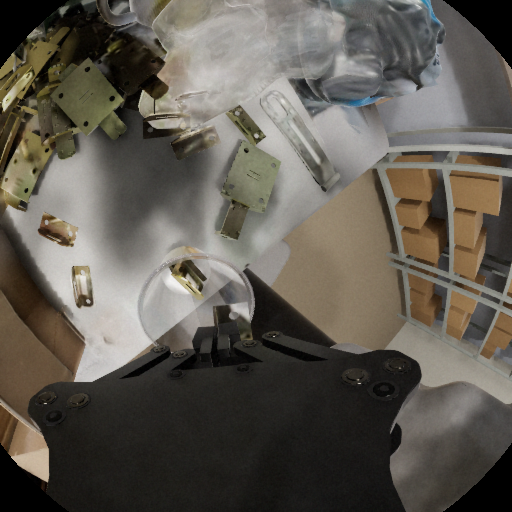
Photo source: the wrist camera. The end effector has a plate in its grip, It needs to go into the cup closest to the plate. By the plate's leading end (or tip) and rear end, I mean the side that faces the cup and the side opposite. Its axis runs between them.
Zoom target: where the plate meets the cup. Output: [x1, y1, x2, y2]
[90, 160, 380, 450]
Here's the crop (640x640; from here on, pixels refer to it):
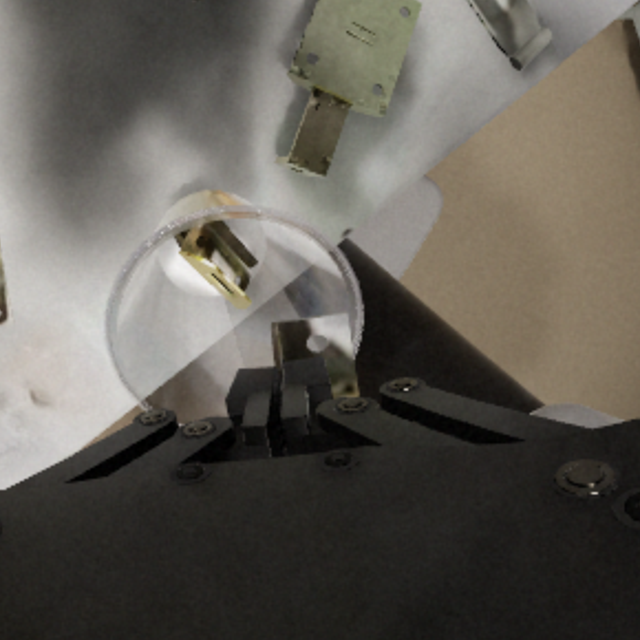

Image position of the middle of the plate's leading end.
[322, 396]

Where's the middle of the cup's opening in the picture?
[238, 337]

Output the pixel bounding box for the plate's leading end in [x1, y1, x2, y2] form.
[271, 311, 368, 469]

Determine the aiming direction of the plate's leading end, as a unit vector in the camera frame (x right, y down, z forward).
[-0.15, -0.12, 0.98]

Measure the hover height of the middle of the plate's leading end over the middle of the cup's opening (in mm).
25.0

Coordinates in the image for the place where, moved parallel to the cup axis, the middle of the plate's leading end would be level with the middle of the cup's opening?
[294, 343]

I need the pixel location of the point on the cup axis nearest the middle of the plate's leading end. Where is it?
[257, 392]

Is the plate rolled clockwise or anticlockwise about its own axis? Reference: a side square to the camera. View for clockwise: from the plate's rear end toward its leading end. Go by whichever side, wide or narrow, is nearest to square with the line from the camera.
anticlockwise

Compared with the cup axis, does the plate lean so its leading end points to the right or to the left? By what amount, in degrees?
11° right

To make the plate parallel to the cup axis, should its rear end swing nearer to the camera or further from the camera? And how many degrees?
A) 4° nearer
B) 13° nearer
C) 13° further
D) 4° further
C

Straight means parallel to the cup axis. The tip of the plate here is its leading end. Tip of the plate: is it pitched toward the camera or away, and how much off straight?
Away, 13°

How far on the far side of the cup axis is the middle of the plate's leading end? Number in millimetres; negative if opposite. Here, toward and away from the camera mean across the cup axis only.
8.5

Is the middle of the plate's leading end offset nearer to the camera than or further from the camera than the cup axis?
further
